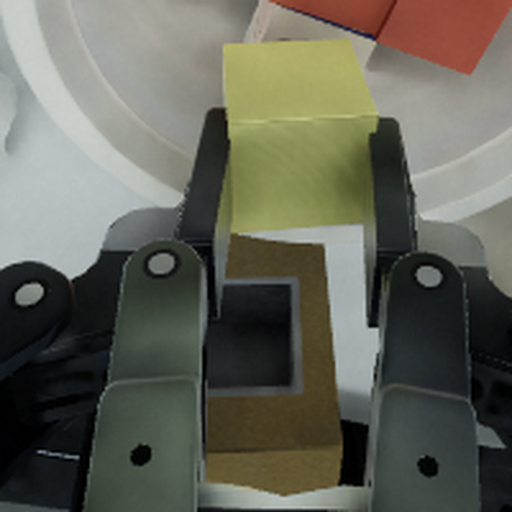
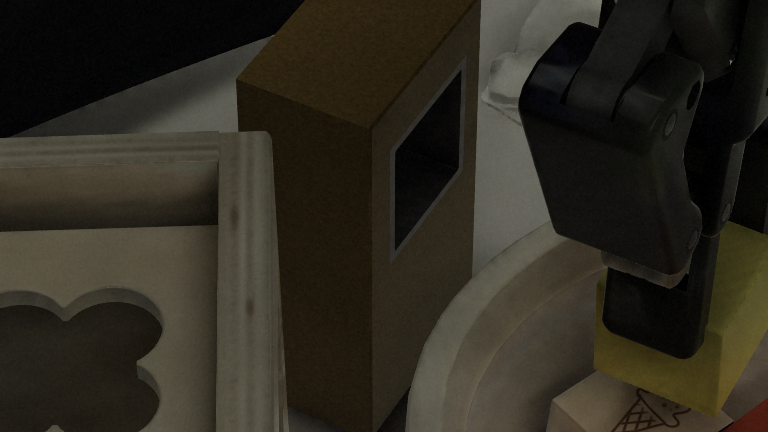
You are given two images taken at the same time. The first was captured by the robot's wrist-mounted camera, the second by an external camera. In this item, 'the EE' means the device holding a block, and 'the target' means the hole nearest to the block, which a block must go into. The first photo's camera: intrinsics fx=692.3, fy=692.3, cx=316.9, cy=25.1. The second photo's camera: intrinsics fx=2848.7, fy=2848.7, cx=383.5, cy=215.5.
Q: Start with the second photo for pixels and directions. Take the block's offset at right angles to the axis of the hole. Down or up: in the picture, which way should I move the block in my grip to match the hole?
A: up

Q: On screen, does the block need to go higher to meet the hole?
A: Yes

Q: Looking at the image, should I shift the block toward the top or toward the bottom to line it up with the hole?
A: Shift it toward the top of the image.

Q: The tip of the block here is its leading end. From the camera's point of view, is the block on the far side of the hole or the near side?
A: The near side

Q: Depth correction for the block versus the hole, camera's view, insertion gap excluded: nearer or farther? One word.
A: farther
